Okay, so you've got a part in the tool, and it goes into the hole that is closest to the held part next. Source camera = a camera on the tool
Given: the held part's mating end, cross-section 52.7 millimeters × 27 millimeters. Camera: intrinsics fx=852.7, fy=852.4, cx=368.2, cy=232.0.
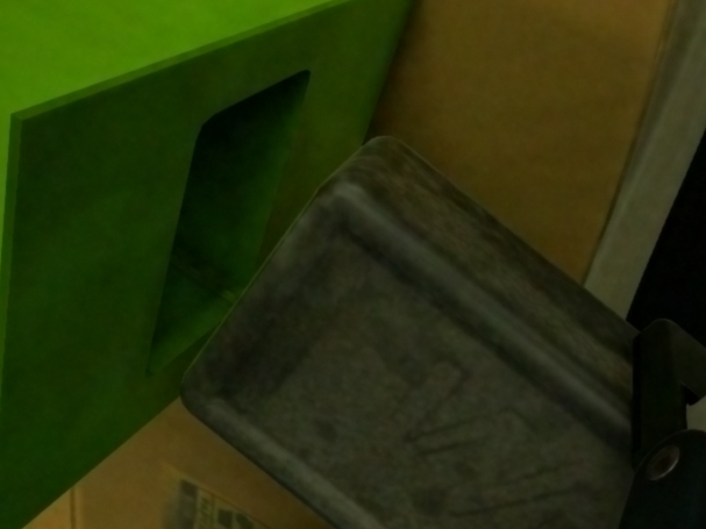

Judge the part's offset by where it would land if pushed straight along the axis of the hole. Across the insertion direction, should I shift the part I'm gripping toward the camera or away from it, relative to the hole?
I should shift it away from the camera.
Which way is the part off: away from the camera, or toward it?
toward
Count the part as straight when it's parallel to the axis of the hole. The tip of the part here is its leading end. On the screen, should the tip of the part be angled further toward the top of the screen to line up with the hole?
No
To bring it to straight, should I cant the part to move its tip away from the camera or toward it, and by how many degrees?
Tip away from the camera, 16°
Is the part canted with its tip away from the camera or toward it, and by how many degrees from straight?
Tip toward the camera, 16°
